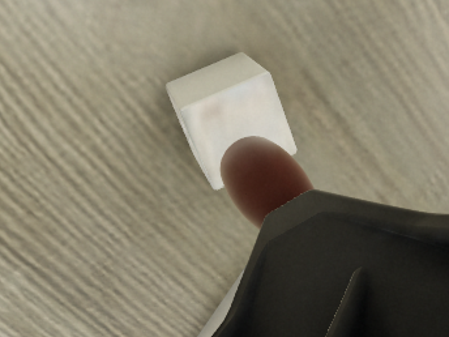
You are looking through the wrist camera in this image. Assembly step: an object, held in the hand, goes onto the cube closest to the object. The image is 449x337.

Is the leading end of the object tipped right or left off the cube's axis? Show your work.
Leading end at (251, 166)
20 mm back along its center line: (271, 191)
If it were straight, that would be at (276, 198)
The difference has a component of 4.7 px left
At about 3.96 px/mm, that's 4.7 / 3.96 = 1.2 mm
Its rear end leans asin(1.2 / 20) = 3° that way, so its leading end points right
Final answer: right
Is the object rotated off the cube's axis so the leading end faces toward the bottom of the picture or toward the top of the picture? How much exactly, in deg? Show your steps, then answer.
Leading end at (251, 166)
20 mm back along its center line: (271, 191)
If it were straight, that would be at (276, 198)
The difference has a component of 7.9 px toward the top of the picture
At about 3.6 px/mm, that's 7.9 / 3.6 = 2.2 mm
Its rear end leans asin(2.2 / 20) = 6° that way, so its leading end points toward the bottom of the picture
Final answer: down, 6°
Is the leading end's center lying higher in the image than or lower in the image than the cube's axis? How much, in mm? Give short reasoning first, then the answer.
Leading end at (251, 166), cube at (242, 134)
Gap along the axis ≈ 17.8 mm
Pushed straight on, it lands at (233, 142)
Its miss has a component of 7.1 px toward the bottom of the picture
Scale that way ≈ 3.07 px/mm
Offset = 7.1 / 3.07 = 2.3 mm
Final answer: lower, 2.3 mm
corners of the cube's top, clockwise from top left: (180, 111), (271, 72), (299, 153), (214, 193)
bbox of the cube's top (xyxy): [180, 72, 299, 193]
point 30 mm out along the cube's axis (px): (276, 175)
